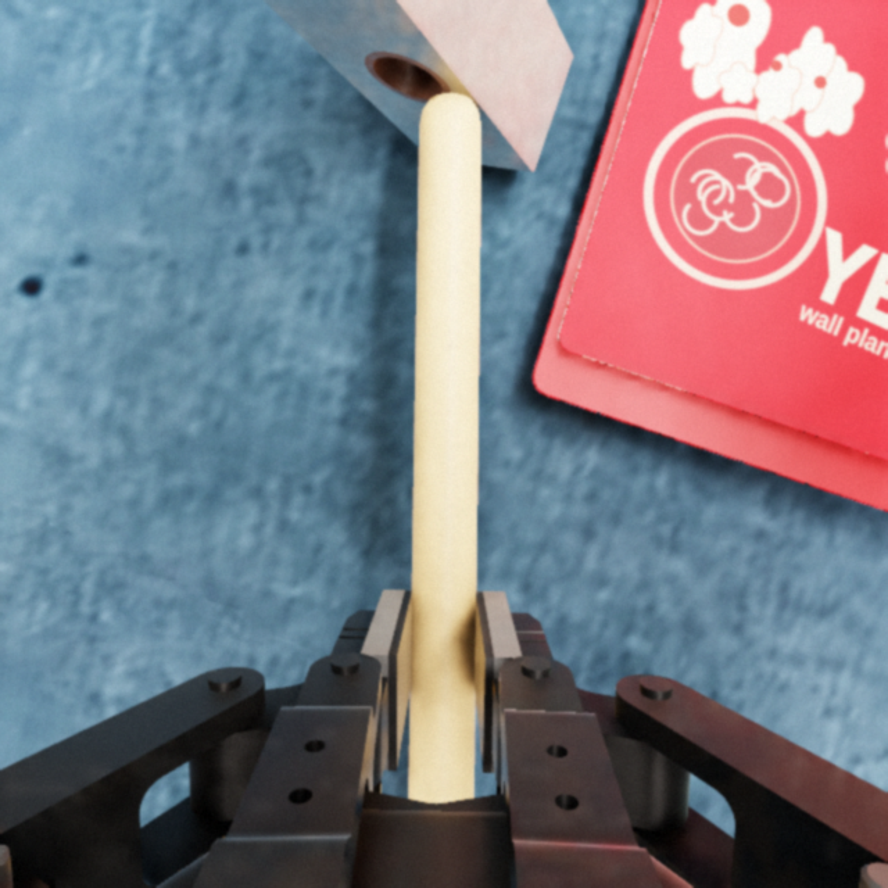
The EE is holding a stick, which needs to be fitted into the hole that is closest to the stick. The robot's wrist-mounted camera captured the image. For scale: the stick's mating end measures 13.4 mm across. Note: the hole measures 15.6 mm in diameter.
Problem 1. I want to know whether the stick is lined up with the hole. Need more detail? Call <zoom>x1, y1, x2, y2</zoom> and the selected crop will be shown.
<zoom>310, 0, 660, 350</zoom>
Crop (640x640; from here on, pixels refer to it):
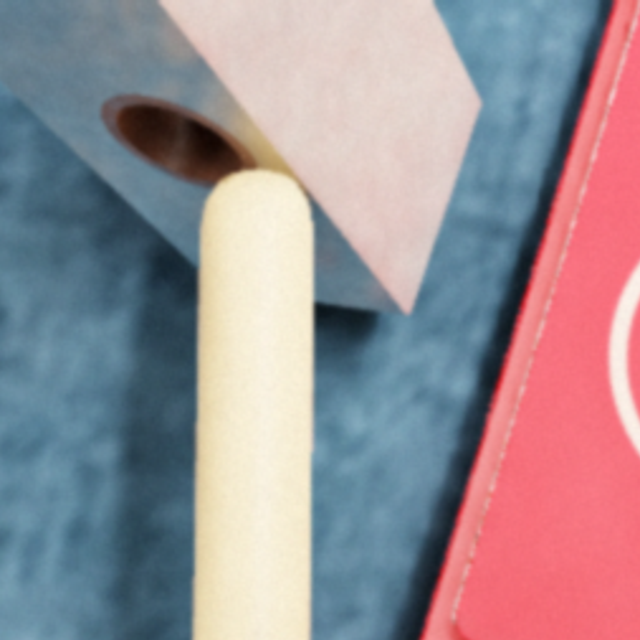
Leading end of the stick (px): (257, 176)
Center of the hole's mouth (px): (180, 145)
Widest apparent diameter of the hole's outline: 139 px
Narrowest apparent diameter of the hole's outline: 55 px
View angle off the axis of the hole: 68°
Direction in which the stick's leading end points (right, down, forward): [0.01, -0.99, -0.11]
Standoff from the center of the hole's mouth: 1 mm
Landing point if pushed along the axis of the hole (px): (259, 169)
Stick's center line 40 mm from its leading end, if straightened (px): (149, 512)

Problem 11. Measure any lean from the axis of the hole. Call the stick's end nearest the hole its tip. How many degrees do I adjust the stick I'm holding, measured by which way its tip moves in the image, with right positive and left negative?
18°

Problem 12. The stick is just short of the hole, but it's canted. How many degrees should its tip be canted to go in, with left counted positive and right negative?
-18°

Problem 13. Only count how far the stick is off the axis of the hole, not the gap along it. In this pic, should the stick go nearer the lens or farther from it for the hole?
Farther

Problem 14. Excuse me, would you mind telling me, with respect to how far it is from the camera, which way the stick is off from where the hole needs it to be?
Too near the camera
